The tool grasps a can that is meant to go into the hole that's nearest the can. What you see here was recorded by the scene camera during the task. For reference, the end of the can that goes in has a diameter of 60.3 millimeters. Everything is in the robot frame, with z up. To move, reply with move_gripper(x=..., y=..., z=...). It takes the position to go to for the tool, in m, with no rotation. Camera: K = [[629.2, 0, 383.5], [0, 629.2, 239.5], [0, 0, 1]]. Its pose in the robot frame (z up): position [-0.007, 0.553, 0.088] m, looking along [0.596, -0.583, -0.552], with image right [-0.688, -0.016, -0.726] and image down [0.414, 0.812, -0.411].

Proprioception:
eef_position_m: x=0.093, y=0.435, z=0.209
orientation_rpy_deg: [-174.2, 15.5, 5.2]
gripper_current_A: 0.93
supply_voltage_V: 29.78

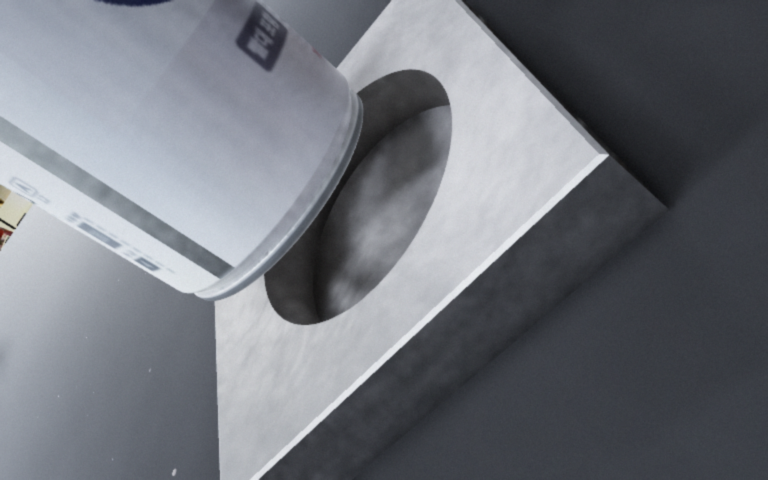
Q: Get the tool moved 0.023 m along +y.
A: move_gripper(x=0.093, y=0.458, z=0.209)
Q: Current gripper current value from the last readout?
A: 0.93 A
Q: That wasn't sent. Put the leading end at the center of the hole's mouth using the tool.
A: move_gripper(x=0.081, y=0.435, z=0.198)
